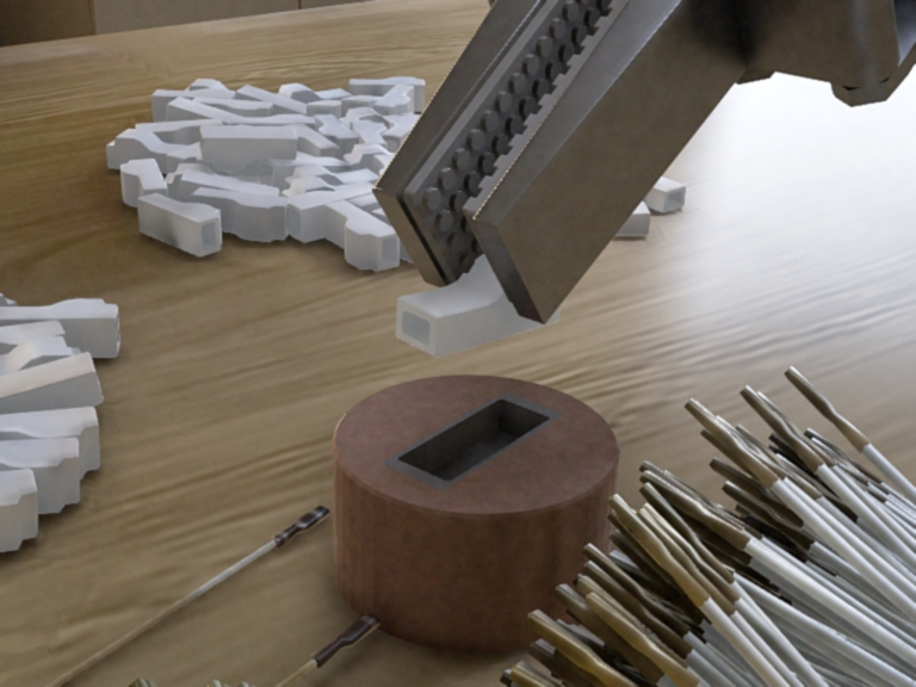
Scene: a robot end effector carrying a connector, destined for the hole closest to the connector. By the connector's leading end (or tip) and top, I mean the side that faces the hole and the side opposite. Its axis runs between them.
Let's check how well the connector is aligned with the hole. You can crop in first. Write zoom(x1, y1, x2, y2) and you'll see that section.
zoom(290, 220, 640, 570)
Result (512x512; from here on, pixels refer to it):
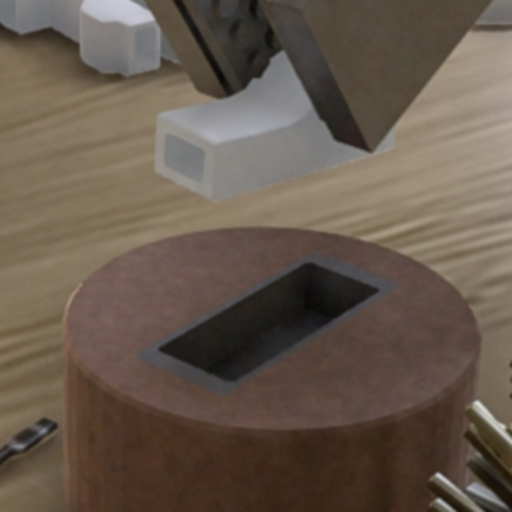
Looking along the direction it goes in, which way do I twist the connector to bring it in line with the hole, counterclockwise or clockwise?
Twist it 9° counterclockwise.
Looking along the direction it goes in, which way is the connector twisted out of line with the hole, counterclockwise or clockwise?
It's twisted 9° clockwise out of line.
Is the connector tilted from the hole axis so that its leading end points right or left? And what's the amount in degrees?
Left, 2°
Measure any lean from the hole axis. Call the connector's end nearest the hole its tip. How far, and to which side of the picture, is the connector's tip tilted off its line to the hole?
2° to the left
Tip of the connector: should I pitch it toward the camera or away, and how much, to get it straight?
Away, 3°
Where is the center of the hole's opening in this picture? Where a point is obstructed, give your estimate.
(272, 318)
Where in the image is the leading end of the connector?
(276, 161)
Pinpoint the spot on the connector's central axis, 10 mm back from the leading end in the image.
(283, 73)
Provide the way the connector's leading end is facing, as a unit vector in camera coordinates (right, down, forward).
[-0.07, 0.92, 0.38]
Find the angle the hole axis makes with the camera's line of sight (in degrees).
61°
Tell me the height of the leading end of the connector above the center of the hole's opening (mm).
19.5 mm
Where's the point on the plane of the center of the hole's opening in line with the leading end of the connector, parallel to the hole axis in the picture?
(270, 320)
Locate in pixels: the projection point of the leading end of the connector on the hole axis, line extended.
(278, 159)
